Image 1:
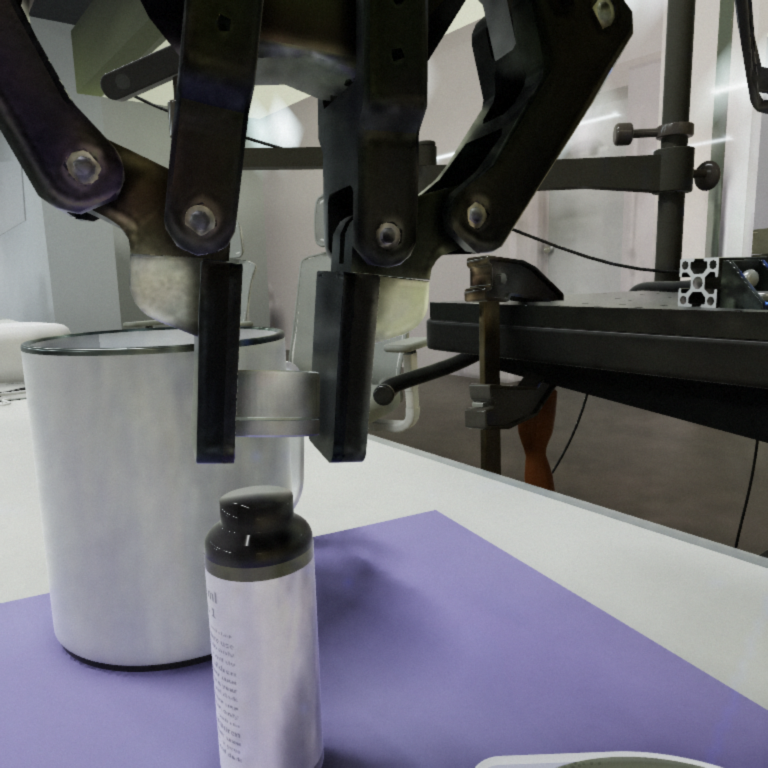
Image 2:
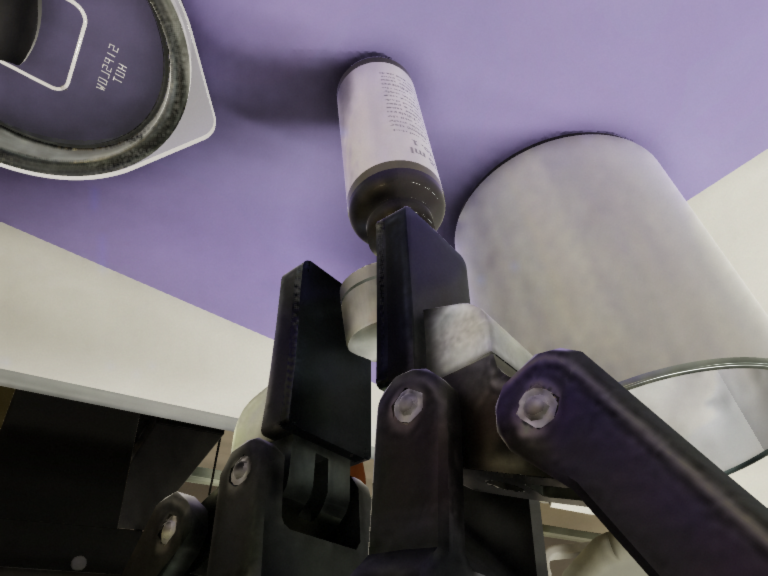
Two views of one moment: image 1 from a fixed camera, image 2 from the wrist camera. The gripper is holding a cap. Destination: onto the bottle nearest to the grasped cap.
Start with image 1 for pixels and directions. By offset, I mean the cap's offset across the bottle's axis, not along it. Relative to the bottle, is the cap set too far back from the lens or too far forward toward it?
Too far forward toward the lens, 2 mm.
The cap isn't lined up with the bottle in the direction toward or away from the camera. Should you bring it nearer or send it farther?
Farther
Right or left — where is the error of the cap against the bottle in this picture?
Right
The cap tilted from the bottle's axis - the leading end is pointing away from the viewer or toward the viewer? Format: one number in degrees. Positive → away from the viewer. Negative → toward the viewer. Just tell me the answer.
-10
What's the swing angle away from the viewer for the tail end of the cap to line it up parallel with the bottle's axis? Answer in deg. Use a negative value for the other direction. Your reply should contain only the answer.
-10
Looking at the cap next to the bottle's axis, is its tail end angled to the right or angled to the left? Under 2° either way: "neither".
Right
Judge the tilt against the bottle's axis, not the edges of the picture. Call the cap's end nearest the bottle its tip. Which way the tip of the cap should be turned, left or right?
It should be turned to the right.
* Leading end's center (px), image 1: (272, 434)
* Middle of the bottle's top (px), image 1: (256, 497)
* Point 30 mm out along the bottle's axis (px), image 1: (248, 363)
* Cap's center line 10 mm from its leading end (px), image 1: (272, 388)
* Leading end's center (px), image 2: (389, 286)
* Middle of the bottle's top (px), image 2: (402, 238)
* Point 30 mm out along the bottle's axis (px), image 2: (420, 341)
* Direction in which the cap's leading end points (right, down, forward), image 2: [-0.13, -0.85, 0.51]
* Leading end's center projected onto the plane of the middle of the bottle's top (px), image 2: (382, 240)
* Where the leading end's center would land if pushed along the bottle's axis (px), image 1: (275, 498)
